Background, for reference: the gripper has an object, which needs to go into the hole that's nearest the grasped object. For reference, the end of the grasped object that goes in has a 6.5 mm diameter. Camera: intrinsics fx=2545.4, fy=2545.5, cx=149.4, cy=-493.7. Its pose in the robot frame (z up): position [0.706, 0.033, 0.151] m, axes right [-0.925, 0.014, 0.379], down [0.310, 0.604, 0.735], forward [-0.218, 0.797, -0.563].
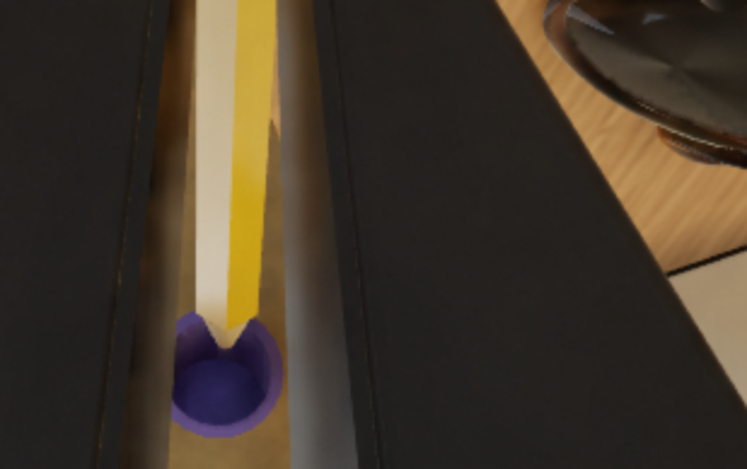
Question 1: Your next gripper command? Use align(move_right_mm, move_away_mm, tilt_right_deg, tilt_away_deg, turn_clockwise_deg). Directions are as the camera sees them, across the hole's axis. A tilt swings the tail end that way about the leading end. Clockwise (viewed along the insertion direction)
align(-0.8, -2.3, 0, 2, 0)
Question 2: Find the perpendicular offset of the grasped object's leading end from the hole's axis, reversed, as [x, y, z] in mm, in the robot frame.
[1.7, 0.0, 1.8]
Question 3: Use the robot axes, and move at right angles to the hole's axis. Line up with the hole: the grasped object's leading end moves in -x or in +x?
+x
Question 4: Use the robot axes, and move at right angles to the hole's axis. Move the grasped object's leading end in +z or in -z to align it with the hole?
+z
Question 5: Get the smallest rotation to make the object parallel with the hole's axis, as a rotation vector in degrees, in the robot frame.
[1, 0, -1]
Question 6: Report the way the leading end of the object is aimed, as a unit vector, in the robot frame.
[-0.01, 1.00, -0.03]
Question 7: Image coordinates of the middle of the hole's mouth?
(217, 371)
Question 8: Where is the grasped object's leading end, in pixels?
(225, 339)
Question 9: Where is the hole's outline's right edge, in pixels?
(271, 373)
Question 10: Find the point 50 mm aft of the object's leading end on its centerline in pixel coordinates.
(231, 177)
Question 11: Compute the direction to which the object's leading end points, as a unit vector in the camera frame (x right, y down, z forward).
[0.01, 0.58, 0.81]
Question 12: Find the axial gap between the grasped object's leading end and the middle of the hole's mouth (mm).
4 mm
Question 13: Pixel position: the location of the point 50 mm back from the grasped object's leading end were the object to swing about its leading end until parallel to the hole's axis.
(230, 164)
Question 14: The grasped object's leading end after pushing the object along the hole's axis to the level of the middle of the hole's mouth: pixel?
(225, 351)
